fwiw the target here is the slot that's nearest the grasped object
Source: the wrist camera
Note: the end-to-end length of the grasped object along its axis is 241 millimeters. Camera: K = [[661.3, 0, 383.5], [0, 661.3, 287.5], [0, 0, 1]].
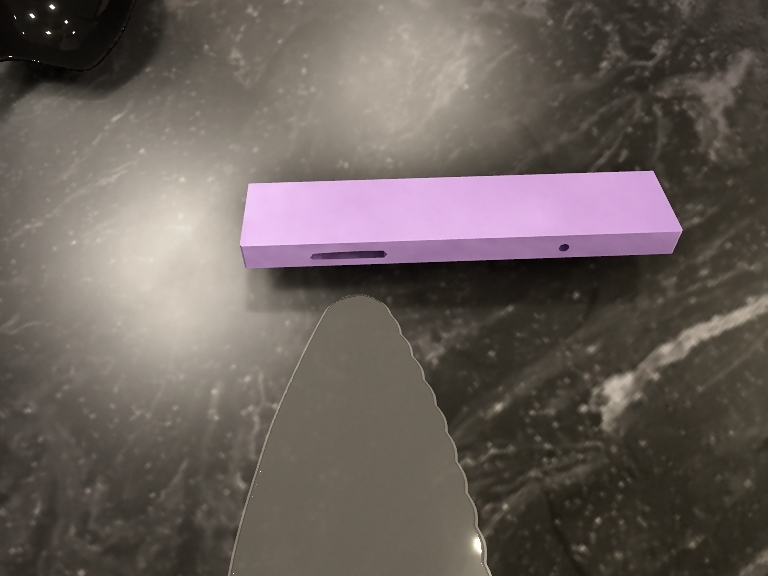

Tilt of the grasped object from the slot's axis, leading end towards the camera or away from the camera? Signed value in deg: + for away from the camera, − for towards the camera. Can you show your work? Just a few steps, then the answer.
Leading end at (356, 293)
50 mm back along its center line: (358, 435)
If it were straight, that would be at (359, 434)
The difference has a component of 0.8 px away from the camera
At about 1.89 px/mm, that's 0.8 / 1.89 = 0.4 mm
Its back end leans asin(0.4 / 50) = 0° that way
Answer: 0
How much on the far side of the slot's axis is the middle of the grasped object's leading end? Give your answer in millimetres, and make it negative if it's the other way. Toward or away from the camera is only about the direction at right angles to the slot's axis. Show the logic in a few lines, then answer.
Leading end at (356, 293), slot at (348, 255)
Gap along the axis ≈ 8.7 mm
Pushed straight in, it lands at (356, 273)
Its miss has a component of 18.4 px away from the camera
Scale that way ≈ 2.17 px/mm
Offset = 18.4 / 2.17 = 8.5 mm
Answer: 8.5
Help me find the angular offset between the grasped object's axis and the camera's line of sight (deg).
49°
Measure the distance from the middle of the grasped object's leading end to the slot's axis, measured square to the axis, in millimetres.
8.8 mm
